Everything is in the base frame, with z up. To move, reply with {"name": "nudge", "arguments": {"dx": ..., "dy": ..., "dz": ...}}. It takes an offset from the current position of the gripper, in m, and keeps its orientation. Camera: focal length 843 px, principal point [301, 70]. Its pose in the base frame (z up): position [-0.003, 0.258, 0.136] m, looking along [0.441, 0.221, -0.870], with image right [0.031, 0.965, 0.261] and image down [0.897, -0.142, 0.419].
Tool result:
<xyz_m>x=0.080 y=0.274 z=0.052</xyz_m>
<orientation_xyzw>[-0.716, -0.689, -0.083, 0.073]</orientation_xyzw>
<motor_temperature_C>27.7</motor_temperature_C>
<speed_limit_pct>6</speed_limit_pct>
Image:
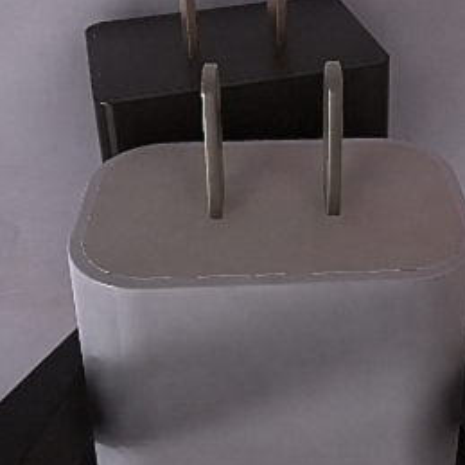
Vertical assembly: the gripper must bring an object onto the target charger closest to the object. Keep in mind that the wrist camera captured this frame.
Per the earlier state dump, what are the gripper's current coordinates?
x=0.080 y=0.274 z=0.052
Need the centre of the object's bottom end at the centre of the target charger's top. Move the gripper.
{"name": "nudge", "arguments": {"dx": 0.000, "dy": 0.000, "dz": -0.008}}
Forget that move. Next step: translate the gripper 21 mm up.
{"name": "nudge", "arguments": {"dx": 0.000, "dy": 0.000, "dz": 0.021}}
